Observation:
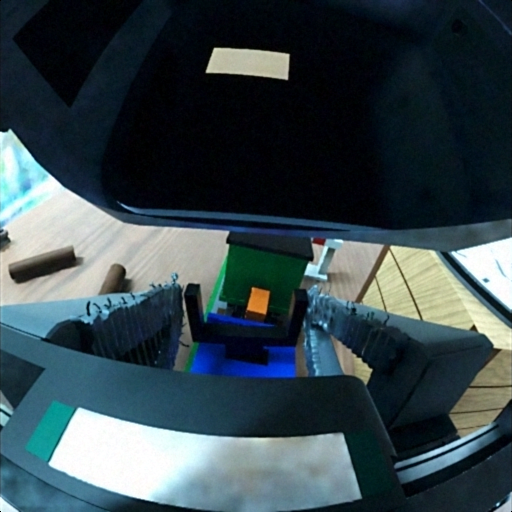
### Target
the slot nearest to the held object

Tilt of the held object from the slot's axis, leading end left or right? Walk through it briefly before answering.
Leading end at [244, 349]
30 mm back along its center line: [245, 312]
If it were straight, that would be at [253, 313]
The difference has a component of 8.1 px left
At about 2.15 px/mm, that's 8.1 / 2.15 = 3.8 mm
Its top leans asin(3.8 / 30) = 7° that way, so its leading end points right
=> Right
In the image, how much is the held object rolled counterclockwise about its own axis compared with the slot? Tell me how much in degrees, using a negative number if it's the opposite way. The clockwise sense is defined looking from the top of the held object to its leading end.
5
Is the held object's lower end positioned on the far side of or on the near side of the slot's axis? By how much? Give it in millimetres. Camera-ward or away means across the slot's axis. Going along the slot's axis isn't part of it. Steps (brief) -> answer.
Leading end at [244, 349], slot at [247, 353]
Gap along the axis ≈ 3.9 mm
Pushed straight in, it lands at [243, 353]
Its miss has a component of 0.9 px to the near side
Scale that way ≈ 1.43 px/mm
Offset = 0.9 / 1.43 = 0.6 mm
=> Near side, 0.6 mm
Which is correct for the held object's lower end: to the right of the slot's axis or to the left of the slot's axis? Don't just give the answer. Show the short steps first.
Leading end at [244, 349], slot at [247, 353]
Gap along the axis ≈ 3.9 mm
Pushed straight in, it lands at [243, 353]
Its miss has a component of 4.5 px left
Scale that way ≈ 1.78 px/mm
Offset = 4.5 / 1.78 = 2.5 mm
=> Left
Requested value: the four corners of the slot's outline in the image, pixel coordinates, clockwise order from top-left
[230, 343], [267, 350], [265, 364], [227, 356]
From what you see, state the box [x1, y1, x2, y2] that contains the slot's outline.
[227, 343, 267, 364]
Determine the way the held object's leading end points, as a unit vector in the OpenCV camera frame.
[-0.06, 0.84, 0.55]
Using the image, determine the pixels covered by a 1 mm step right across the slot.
1.8
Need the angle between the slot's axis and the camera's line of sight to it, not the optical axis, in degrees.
35°
